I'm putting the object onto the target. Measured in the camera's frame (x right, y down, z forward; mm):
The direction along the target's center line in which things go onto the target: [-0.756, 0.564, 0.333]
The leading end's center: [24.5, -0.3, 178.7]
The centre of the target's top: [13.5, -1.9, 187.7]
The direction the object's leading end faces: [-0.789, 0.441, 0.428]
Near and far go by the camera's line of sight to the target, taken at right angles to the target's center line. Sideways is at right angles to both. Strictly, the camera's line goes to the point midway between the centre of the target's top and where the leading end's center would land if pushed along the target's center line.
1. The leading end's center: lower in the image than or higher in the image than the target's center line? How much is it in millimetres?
lower, 8.1 mm
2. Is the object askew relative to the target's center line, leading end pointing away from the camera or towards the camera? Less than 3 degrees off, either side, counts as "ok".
away
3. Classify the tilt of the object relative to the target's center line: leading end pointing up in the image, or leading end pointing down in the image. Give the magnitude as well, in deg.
up, 7 degrees
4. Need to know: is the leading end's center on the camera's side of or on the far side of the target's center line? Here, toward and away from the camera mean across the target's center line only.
camera's side
